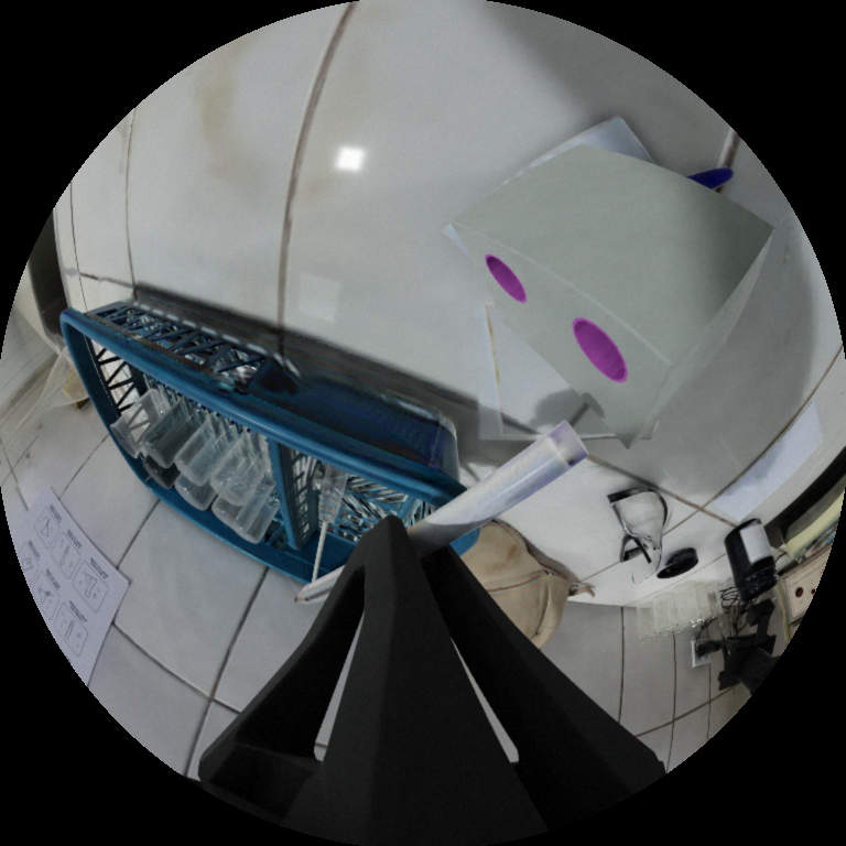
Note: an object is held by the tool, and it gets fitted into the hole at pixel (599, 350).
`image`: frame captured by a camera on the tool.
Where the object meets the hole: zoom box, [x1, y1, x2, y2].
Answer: [430, 200, 750, 520]
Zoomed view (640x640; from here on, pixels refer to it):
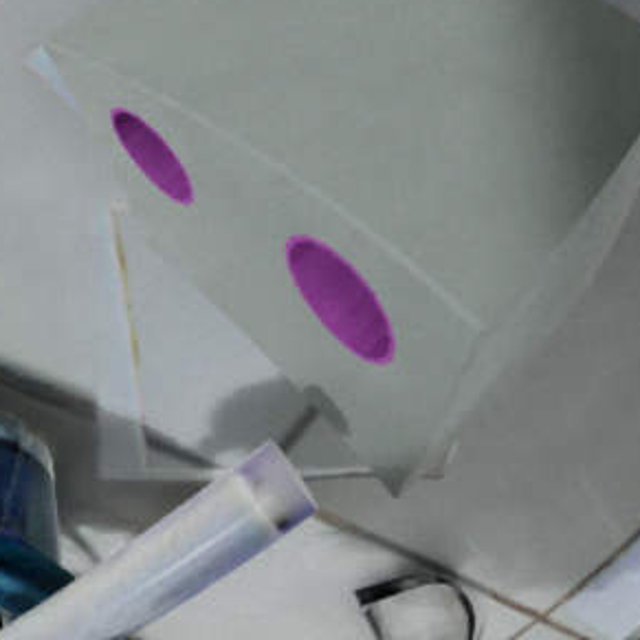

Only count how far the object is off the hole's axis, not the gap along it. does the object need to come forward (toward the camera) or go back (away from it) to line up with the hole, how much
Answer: forward, 4.8 mm

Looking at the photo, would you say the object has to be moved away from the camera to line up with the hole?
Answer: No

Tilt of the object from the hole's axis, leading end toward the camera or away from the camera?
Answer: toward

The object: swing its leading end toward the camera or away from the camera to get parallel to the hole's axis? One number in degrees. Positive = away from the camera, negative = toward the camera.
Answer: 15
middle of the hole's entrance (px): (338, 301)
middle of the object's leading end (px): (294, 474)
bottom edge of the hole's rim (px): (385, 357)
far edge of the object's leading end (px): (295, 469)
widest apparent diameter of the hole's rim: 145 px
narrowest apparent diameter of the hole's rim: 54 px
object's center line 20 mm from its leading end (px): (128, 591)
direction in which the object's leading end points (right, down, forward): [0.66, -0.60, -0.45]
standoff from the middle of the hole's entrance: 12.0 mm
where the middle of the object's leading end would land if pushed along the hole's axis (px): (387, 391)
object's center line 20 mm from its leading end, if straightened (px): (121, 608)
